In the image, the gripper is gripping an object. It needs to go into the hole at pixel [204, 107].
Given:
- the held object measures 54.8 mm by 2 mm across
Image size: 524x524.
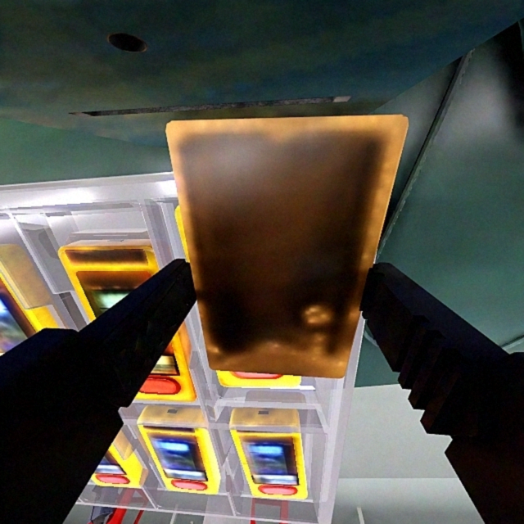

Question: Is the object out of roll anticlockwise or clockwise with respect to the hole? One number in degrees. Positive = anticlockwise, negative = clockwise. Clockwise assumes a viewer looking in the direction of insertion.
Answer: 0
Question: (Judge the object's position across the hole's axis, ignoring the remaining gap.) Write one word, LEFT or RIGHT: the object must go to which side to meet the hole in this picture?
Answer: LEFT
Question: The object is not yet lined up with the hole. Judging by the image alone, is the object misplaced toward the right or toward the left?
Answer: Toward the right
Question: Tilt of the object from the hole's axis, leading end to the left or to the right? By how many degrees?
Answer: 1° right
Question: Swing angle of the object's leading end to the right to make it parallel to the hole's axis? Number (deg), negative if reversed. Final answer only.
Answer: -1
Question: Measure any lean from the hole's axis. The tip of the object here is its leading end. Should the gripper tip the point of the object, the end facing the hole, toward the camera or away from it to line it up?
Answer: Away from it
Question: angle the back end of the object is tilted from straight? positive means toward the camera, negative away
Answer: -2°
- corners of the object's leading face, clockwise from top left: [164, 120], [410, 114], [405, 115], [168, 122]
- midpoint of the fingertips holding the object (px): [277, 283]
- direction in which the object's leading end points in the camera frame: [-0.01, -0.90, -0.44]
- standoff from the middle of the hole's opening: 3 mm
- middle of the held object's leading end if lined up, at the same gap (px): [206, 121]
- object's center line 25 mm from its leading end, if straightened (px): [281, 226]
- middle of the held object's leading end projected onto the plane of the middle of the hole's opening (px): [282, 104]
